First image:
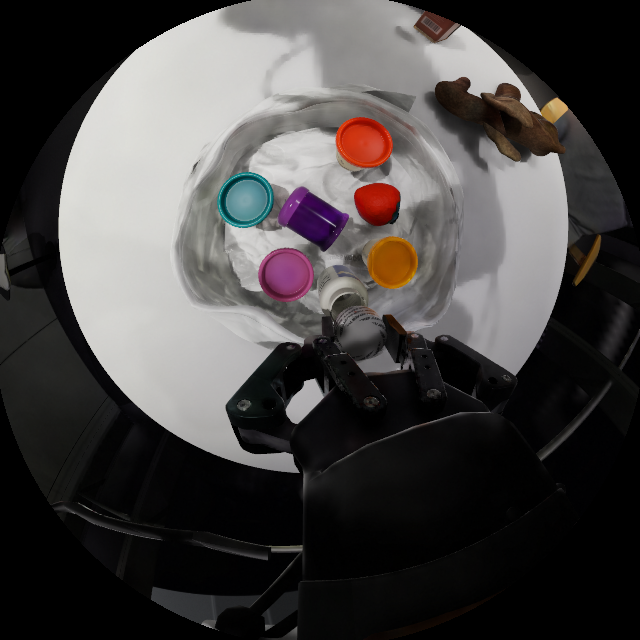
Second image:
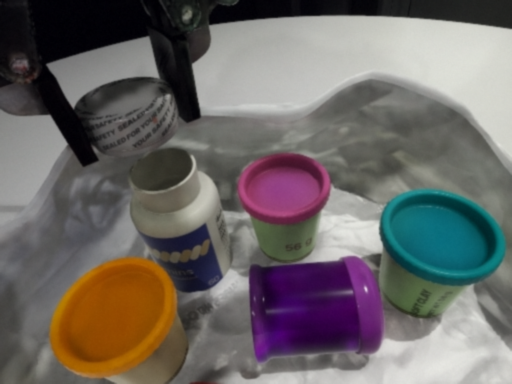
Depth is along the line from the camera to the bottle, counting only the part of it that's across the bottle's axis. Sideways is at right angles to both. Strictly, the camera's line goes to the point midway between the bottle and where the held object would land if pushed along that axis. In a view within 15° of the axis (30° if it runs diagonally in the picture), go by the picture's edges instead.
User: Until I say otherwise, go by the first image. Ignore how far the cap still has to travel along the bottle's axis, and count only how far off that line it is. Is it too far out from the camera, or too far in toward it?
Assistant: Too far out from the camera, 6.7 mm.
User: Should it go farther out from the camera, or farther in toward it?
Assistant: Farther in toward the camera, 6.7 mm.
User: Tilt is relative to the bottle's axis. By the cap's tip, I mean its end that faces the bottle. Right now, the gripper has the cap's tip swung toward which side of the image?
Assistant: Right
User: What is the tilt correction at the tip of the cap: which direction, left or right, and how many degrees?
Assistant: Left, 2°
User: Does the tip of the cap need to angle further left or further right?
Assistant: Further left
